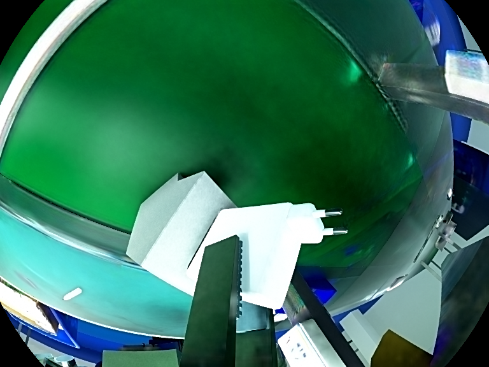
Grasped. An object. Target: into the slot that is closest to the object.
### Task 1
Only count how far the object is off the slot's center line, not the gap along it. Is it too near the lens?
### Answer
Yes
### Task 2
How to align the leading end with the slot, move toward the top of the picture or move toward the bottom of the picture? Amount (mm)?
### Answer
up, 2.6 mm
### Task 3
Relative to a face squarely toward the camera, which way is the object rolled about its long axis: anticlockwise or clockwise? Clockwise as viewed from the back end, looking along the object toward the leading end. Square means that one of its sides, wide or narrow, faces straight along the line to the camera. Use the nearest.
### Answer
clockwise
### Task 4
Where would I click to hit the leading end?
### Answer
[214, 248]
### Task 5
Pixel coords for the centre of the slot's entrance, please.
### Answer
[216, 245]
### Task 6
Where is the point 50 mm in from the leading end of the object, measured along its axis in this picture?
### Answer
[269, 254]
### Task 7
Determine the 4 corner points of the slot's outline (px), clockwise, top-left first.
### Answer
[221, 205], [240, 224], [211, 285], [185, 269]
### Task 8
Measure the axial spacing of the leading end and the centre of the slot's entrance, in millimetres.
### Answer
4.7 mm
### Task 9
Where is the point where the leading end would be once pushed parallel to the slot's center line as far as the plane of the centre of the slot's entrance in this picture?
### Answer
[210, 247]
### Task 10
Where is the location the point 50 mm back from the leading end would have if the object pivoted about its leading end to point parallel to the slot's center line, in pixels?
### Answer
[267, 254]
